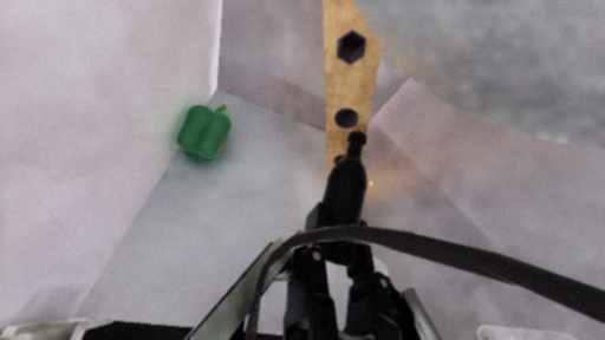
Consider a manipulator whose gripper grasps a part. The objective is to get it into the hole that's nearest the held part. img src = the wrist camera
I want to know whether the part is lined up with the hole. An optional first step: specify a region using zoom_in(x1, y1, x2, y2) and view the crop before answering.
zoom_in(300, 90, 420, 210)
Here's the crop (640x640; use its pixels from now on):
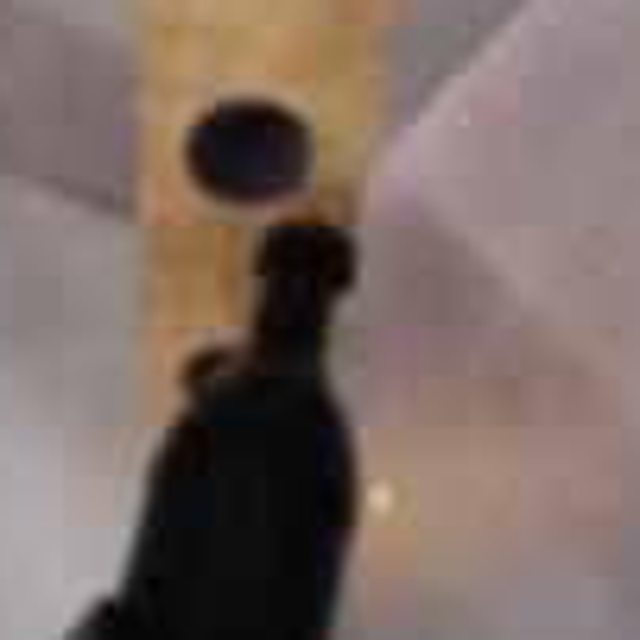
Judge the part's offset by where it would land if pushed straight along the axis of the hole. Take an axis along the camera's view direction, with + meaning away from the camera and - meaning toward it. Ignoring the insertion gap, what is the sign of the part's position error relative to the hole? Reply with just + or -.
+
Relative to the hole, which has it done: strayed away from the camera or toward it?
away
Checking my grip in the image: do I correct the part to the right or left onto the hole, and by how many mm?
Left, 12 mm
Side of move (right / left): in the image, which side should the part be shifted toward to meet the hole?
Left
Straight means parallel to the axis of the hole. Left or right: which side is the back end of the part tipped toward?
Left
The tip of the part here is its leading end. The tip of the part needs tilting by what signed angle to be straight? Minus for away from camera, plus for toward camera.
-14.2°
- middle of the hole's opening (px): (247, 154)
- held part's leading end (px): (308, 247)
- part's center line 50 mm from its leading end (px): (246, 513)
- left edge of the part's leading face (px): (257, 239)
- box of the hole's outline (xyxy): [189, 103, 307, 200]
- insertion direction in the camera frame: [0.24, -0.76, 0.61]
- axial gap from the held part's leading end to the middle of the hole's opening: 13 mm
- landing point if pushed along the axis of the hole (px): (312, 200)
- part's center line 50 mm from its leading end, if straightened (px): (284, 477)
